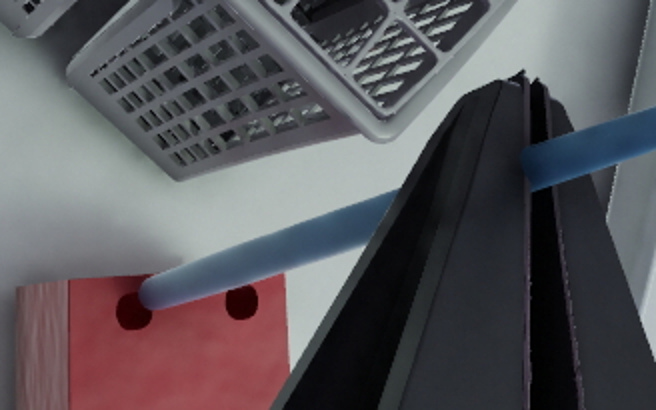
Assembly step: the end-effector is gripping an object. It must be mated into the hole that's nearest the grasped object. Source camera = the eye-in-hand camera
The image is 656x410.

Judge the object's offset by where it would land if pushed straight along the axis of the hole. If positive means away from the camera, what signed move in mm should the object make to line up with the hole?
-3 mm

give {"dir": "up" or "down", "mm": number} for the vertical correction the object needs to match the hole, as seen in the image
{"dir": "down", "mm": 4}

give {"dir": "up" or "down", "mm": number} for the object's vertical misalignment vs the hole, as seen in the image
{"dir": "up", "mm": 4}

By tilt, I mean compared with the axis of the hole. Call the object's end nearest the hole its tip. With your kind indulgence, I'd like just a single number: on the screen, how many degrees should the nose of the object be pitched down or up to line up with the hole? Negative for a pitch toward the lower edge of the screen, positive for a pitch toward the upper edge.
+3°

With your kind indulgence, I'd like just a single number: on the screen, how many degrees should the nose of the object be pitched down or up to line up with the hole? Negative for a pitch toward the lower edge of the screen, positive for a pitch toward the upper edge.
+3°

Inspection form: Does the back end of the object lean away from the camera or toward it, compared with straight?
The back end leans 4° toward the camera.

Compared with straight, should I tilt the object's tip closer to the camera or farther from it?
Closer to the camera.
